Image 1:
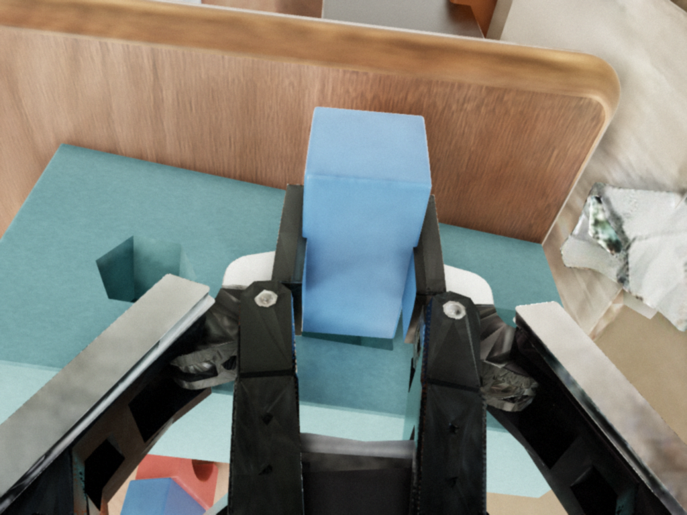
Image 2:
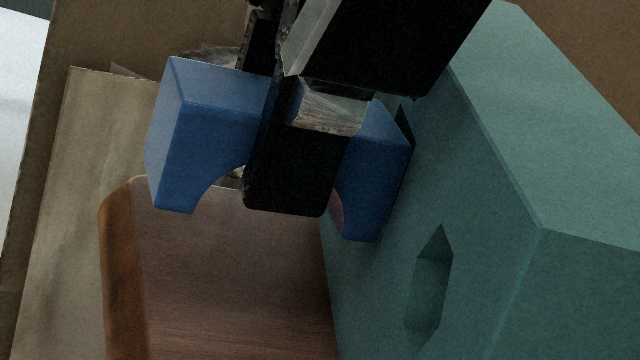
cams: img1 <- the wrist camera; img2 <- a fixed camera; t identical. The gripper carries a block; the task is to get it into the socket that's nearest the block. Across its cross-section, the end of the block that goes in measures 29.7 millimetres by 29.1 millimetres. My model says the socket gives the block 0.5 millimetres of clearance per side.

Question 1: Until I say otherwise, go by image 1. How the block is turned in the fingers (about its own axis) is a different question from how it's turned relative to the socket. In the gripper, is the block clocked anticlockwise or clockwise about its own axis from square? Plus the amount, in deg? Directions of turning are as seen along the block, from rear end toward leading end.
Clockwise, 1 degree
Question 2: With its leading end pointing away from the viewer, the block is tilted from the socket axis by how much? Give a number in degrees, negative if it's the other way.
4
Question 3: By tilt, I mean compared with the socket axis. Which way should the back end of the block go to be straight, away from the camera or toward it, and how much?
Away from the camera, 4 degrees.
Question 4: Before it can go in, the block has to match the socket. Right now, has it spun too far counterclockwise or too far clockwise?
clockwise
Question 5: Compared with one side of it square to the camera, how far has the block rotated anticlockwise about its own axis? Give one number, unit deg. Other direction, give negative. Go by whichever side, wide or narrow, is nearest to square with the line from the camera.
3
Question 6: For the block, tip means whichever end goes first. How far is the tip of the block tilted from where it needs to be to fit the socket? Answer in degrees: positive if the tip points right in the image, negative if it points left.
+10°
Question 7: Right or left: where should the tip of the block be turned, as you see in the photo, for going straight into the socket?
left
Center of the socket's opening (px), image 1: (347,304)
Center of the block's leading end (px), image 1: (348,298)
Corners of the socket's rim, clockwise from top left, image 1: (304,261), (388,277), (393,351), (299,335)
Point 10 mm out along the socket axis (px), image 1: (355,285)
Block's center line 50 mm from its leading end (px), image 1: (364,175)
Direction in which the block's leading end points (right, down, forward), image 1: [-0.07, 0.69, 0.72]
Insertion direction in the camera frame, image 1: [-0.26, 0.66, 0.70]
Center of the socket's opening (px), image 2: (389,173)
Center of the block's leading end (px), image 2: (379,170)
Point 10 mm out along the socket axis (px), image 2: (354,164)
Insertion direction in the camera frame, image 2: [0.96, 0.24, 0.18]
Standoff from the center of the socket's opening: 3.1 mm
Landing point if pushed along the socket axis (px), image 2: (389,173)
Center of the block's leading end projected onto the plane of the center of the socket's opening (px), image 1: (345,304)
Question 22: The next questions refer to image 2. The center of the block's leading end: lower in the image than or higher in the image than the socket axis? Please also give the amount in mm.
Lower, 0.1 mm
